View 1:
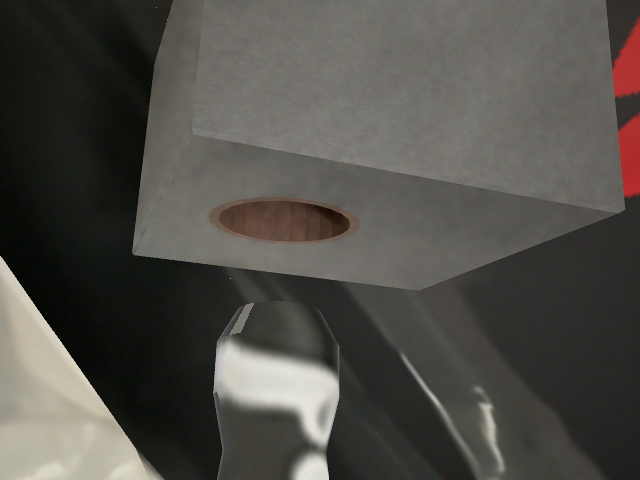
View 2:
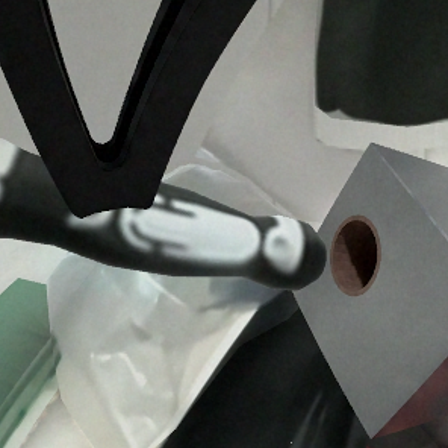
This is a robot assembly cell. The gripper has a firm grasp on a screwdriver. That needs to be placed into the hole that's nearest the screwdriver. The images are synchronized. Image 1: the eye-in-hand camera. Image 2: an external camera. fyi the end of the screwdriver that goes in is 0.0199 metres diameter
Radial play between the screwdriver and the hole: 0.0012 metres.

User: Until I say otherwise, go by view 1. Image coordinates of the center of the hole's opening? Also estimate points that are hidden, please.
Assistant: (284, 223)
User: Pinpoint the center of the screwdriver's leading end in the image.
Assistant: (279, 313)
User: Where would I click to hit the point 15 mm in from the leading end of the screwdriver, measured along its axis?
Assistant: (276, 404)
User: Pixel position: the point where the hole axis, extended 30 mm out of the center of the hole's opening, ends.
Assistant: (274, 404)
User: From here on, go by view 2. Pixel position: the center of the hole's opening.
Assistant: (353, 255)
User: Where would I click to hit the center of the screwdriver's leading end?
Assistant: (311, 258)
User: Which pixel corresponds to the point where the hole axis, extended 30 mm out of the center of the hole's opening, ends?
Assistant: (269, 247)
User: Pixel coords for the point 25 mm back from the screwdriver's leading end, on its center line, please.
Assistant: (237, 244)
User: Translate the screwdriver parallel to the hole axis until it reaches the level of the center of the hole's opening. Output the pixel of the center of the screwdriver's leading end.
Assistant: (351, 261)
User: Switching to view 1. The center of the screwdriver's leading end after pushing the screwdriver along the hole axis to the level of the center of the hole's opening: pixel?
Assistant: (284, 226)
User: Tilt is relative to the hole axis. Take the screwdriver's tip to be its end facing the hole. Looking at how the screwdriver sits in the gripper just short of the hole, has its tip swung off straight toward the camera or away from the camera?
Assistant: Its tip has swung 5.6° away from the camera.
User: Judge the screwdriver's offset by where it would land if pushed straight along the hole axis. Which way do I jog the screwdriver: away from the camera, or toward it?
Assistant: toward
